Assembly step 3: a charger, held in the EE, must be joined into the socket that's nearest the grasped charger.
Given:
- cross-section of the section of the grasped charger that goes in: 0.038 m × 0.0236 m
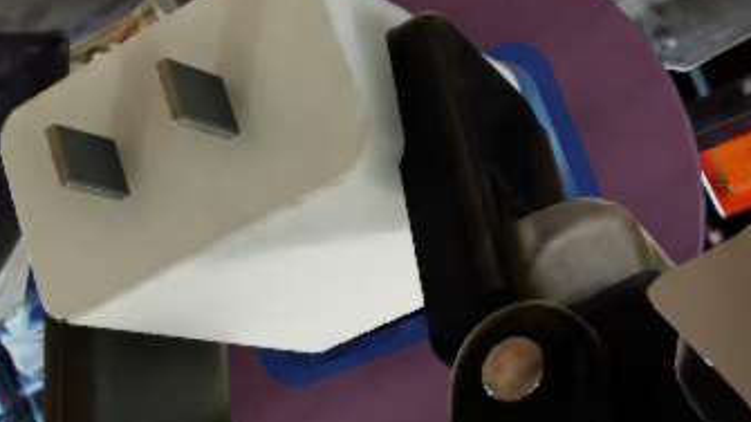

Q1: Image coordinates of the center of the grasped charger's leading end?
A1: (403, 213)

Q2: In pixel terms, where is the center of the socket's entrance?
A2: (404, 216)

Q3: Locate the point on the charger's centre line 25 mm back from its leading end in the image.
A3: (297, 179)

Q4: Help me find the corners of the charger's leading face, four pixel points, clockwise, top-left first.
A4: (245, 192), (507, 52), (580, 236), (303, 366)

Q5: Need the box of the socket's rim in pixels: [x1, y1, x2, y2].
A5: [209, 50, 605, 381]

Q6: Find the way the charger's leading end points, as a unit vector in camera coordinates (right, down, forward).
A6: [0.50, 0.12, 0.86]

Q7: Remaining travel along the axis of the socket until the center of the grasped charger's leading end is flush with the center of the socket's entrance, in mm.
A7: Unclear from nearly end-on: probably 0 to 16 mm. A side view would help.

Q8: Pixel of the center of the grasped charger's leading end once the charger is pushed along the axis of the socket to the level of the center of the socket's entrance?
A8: (405, 213)

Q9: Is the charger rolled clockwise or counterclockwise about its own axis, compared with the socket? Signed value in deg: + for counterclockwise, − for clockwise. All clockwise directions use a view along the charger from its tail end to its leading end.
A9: +1

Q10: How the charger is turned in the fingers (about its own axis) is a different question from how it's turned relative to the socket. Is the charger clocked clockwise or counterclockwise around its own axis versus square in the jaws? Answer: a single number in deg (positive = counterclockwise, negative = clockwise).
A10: 0

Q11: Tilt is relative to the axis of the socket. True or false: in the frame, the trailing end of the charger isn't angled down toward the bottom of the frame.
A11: True

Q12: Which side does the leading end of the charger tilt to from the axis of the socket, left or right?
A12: right

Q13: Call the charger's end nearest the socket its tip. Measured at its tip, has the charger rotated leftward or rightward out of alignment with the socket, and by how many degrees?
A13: Rightward, 24°

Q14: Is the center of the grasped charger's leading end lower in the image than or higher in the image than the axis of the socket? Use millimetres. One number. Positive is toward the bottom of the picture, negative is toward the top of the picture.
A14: -0.4

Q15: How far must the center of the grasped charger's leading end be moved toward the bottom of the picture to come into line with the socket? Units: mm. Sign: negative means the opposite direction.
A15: +0.4

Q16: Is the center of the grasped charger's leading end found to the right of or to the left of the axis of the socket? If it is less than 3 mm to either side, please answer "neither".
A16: neither
